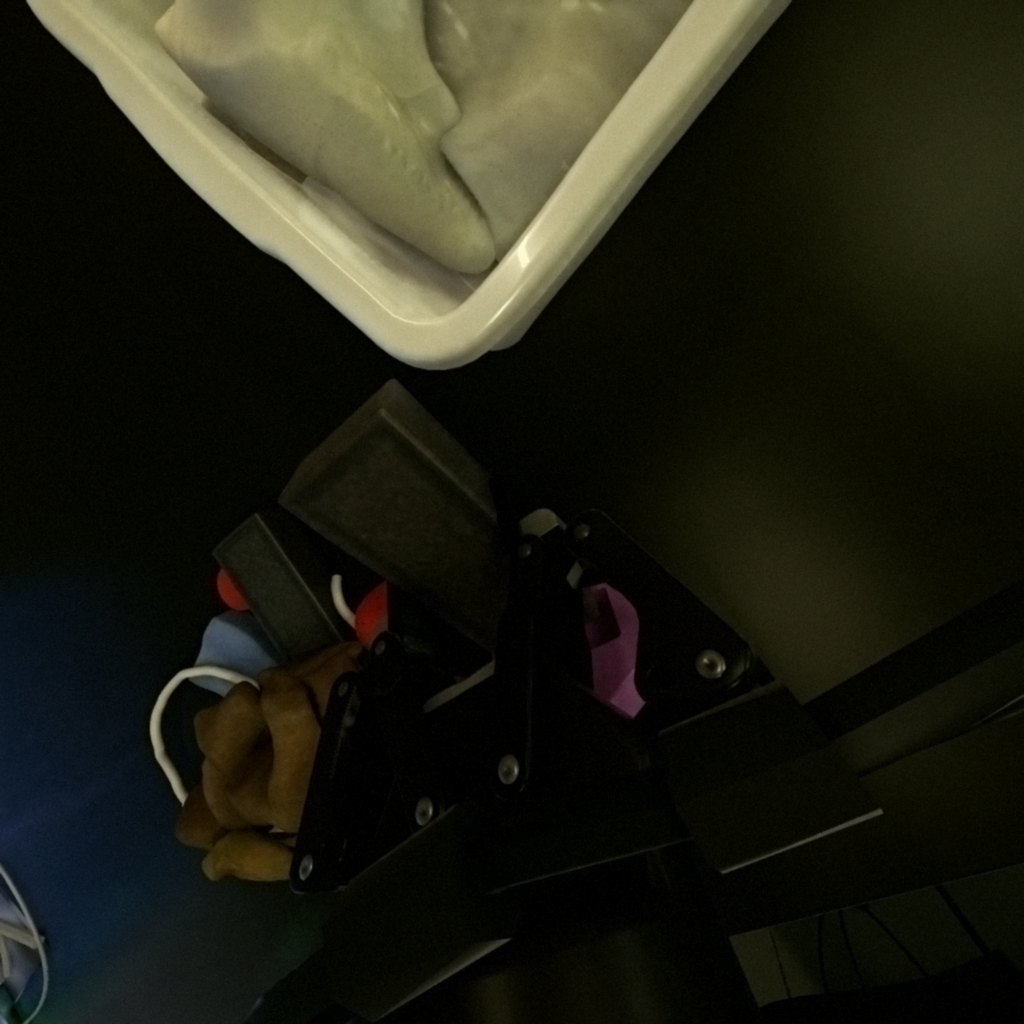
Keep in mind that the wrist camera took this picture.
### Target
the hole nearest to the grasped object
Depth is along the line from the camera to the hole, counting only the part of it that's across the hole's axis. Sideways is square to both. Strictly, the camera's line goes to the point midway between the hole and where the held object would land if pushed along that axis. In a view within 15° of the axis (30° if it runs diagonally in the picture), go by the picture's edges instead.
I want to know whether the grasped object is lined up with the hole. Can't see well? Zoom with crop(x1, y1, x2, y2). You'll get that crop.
crop(210, 240, 730, 760)
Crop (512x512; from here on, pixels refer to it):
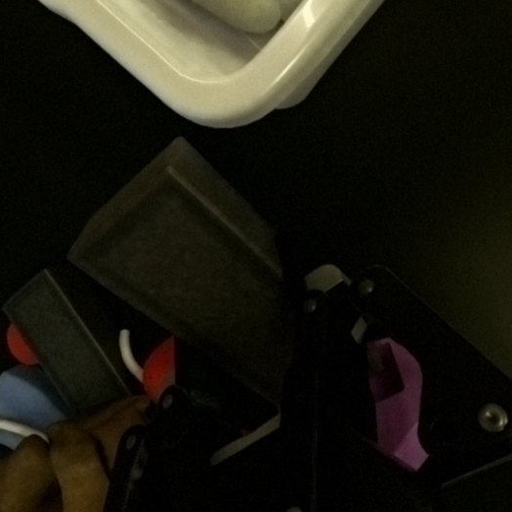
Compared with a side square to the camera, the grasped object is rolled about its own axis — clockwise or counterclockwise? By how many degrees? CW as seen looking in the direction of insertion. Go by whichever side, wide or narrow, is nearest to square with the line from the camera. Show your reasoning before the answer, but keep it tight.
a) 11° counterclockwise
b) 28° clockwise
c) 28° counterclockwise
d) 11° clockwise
Across its leading end, its midline runs from [295, 398] to [378, 347]
Square to the camera, that would run from [302, 414] to [367, 333]
So it's rolled about 28° clockwise
Answer: b
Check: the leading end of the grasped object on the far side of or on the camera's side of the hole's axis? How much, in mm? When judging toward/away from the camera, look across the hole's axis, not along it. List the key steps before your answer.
Leading end at [335, 373], hole at [348, 387]
Gap along the axis ≈ 9.4 mm
Pushed straight in, it lands at [345, 384]
Its miss has a component of 4.4 px away from the camera
Scale that way ≈ 1.45 px/mm
Offset = 4.4 / 1.45 = 3.0 mm
Answer: 3.0 mm to the far side
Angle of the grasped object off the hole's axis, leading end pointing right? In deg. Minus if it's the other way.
5
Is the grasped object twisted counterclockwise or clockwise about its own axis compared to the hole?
Counterclockwise
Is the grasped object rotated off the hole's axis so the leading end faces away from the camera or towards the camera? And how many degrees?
2° away
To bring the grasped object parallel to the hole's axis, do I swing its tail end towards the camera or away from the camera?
Away
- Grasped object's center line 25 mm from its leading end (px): [303, 346]
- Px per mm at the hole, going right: 2.1
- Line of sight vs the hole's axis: 47°
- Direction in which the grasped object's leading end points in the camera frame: [0.62, 0.61, 0.49]
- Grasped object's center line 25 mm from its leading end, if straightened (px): [306, 342]
